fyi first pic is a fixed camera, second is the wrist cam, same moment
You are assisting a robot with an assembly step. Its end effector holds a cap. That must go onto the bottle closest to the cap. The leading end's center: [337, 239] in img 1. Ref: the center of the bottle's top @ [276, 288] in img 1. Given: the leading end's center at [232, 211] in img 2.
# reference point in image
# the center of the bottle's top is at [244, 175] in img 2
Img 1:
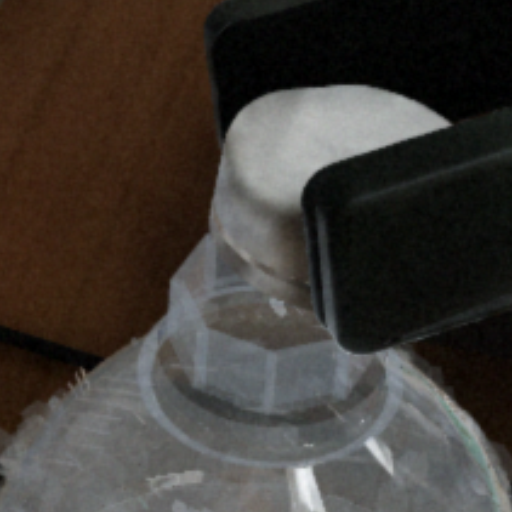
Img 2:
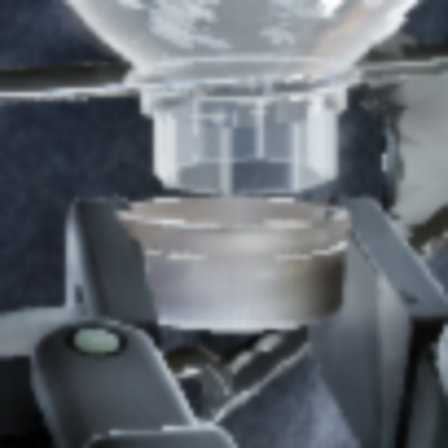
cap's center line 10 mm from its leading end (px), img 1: [351, 164]
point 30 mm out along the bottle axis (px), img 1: [294, 67]
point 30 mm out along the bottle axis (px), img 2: [243, 397]
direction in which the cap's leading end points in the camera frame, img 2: [0.00, -1.00, -0.03]
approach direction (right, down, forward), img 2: [-0.04, -0.99, -0.13]
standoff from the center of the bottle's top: 3 mm
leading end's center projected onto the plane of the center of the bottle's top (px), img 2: [232, 190]
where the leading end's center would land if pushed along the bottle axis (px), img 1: [336, 257]
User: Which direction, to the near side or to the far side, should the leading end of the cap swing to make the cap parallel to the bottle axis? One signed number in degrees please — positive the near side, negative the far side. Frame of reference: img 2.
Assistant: +6
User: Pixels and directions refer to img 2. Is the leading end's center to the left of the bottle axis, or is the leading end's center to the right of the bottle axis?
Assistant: left
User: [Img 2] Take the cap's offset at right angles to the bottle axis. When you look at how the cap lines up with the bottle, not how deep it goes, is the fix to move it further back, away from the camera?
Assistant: Yes
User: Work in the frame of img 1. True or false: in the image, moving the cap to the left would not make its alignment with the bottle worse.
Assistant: True
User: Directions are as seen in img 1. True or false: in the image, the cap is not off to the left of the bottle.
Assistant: True
